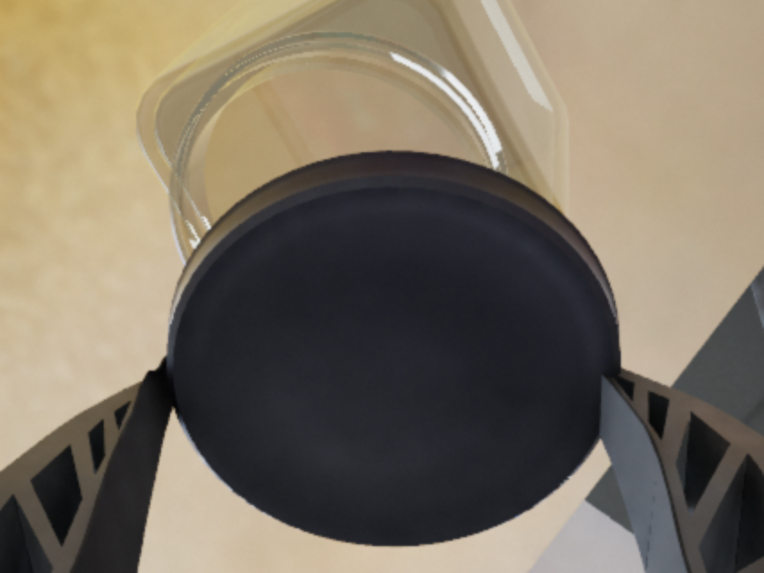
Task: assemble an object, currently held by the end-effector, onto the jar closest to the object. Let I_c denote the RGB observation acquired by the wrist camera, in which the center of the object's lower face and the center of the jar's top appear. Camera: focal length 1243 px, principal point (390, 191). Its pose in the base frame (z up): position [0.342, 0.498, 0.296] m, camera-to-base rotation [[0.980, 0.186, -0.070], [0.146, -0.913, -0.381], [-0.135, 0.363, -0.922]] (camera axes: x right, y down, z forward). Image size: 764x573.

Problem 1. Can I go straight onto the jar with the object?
Not yet. Swing the object's back end 9° left and 4° toward the camera, pivoting on its leading end. Move the object 18.4 mm left. Then slide it straight on.
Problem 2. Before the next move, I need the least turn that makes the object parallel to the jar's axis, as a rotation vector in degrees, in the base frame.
[-5, -8, 0]
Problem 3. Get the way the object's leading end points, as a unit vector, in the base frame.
[-0.15, 0.09, -0.98]
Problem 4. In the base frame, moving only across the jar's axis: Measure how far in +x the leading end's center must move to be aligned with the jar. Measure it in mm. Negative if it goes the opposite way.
-18.2
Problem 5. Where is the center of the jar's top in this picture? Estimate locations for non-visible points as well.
(329, 220)
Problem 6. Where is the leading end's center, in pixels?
(393, 348)
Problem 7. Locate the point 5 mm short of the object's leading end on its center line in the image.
(393, 366)
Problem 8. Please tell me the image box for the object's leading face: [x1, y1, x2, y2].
[169, 147, 616, 518]
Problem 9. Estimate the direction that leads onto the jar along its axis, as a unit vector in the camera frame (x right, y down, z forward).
[0.13, -0.36, 0.92]
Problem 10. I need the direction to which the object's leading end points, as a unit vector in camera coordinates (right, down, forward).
[0.00, -0.47, 0.88]
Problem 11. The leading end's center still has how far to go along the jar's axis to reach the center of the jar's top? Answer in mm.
38.4 mm
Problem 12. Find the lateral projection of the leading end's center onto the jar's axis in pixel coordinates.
(287, 310)
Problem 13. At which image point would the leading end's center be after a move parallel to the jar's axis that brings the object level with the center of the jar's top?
(419, 252)
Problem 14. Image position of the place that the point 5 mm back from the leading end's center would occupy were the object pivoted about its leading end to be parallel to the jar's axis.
(389, 363)
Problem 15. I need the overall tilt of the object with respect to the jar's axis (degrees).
10°
